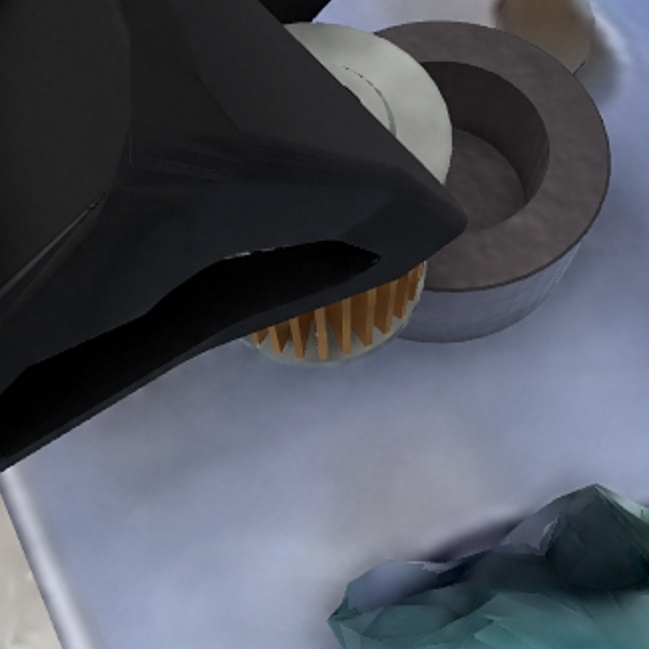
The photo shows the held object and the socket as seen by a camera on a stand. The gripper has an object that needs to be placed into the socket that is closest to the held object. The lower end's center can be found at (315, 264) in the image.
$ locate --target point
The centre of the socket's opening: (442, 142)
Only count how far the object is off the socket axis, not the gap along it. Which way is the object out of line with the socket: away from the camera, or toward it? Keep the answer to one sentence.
It is out of line toward the camera.
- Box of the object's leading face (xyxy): [209, 171, 424, 368]
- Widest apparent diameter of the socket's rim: 210 px
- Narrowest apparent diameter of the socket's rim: 172 px
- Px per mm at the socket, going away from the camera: 3.9
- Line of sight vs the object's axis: 24°
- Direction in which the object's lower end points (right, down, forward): [0.11, 0.46, 0.88]
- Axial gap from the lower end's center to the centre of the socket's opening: 2 mm
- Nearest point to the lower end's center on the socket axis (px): (443, 137)
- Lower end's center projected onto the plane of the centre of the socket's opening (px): (315, 268)
